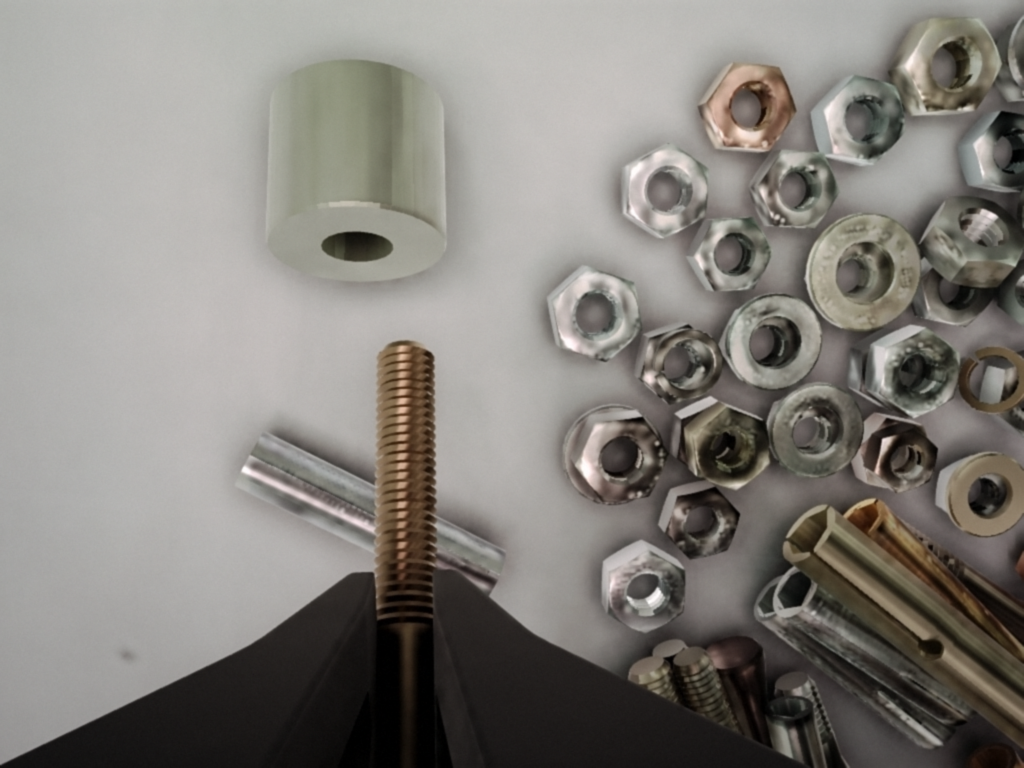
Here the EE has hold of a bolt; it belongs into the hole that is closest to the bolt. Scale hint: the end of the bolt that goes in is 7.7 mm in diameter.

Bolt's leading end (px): (405, 351)
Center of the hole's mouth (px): (357, 247)
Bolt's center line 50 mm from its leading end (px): (405, 747)
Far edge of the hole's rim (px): (358, 261)
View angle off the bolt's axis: 62 degrees
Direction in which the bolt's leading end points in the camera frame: [-0.05, -0.90, 0.43]
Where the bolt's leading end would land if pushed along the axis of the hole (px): (404, 237)
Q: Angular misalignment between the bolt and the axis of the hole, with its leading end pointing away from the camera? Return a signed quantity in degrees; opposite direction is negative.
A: 9
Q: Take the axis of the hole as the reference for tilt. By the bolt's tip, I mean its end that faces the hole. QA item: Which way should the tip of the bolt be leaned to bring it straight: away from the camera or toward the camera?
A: The tip should be leaned 9° toward the camera.
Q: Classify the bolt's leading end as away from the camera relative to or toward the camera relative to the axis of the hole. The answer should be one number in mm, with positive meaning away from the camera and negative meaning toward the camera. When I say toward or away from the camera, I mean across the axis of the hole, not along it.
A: -3.3
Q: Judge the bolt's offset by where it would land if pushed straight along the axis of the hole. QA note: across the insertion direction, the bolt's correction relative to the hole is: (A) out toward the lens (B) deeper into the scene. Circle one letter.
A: B
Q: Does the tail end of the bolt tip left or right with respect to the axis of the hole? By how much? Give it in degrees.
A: Left, 1 degree
